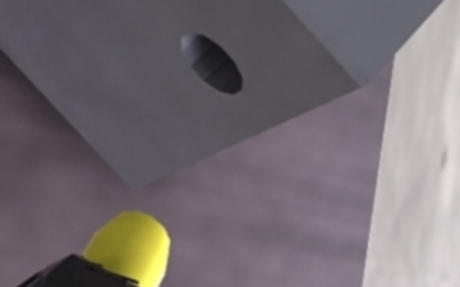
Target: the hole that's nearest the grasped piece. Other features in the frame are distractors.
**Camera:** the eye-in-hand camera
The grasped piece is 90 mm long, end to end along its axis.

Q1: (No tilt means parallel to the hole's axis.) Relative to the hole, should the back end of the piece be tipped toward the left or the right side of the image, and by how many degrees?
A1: Toward the left side, 9.1 degrees
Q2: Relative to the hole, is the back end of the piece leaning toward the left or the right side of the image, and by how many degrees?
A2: Toward the right side, 9.1 degrees
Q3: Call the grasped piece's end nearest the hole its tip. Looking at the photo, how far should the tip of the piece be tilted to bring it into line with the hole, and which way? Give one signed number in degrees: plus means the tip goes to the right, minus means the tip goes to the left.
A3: 9.1°
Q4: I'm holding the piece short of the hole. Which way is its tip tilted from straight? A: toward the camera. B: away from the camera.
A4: B
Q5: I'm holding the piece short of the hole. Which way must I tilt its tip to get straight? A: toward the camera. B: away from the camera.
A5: A
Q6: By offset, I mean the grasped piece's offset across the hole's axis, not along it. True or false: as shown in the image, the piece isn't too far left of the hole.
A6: True
